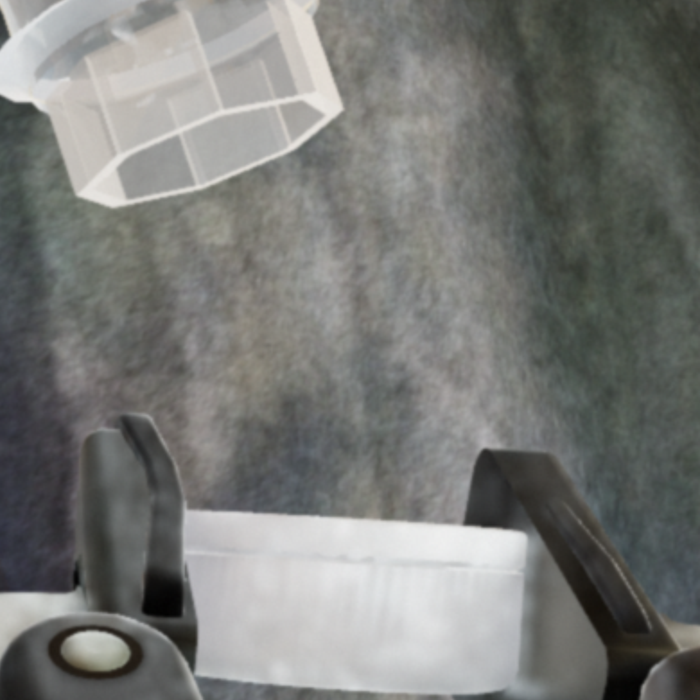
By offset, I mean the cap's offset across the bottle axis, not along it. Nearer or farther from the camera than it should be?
nearer
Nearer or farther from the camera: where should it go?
farther
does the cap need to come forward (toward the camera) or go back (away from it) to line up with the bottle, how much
back, 8 mm
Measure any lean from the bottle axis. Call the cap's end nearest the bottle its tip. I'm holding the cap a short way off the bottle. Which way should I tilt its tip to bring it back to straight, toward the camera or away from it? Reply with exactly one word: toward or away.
away
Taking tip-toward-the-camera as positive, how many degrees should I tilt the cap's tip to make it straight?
-2 degrees
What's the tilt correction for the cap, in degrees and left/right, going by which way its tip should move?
22° left
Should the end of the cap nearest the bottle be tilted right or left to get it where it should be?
left
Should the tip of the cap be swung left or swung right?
It should be swung left.
